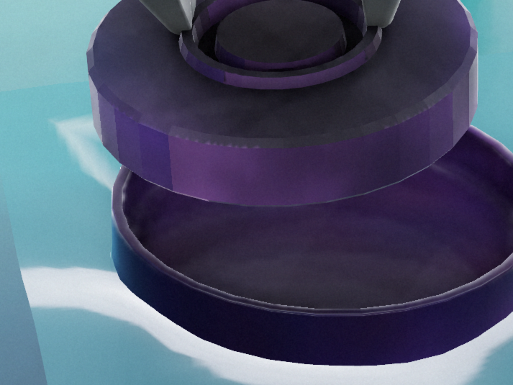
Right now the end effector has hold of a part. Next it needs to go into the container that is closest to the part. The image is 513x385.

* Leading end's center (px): (283, 108)
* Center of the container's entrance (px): (325, 194)
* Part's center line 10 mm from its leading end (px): (280, 48)
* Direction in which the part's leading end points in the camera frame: [0.10, 0.84, 0.53]
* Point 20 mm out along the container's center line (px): (328, 72)
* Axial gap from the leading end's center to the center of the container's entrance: 11.7 mm
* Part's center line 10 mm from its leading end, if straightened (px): (285, 46)
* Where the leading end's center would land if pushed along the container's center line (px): (282, 178)
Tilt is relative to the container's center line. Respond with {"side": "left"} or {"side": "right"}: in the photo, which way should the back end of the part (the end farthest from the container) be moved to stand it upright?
{"side": "right"}
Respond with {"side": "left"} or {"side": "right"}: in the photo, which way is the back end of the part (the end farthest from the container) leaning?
{"side": "left"}
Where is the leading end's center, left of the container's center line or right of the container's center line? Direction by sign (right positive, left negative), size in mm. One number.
-6.2
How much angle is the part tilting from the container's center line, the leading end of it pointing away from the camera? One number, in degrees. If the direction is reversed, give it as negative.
3
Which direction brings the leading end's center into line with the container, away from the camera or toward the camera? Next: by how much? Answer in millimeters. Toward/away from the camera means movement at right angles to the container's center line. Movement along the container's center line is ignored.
Toward, 4.1 mm
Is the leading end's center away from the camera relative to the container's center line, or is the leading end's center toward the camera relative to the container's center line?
Away
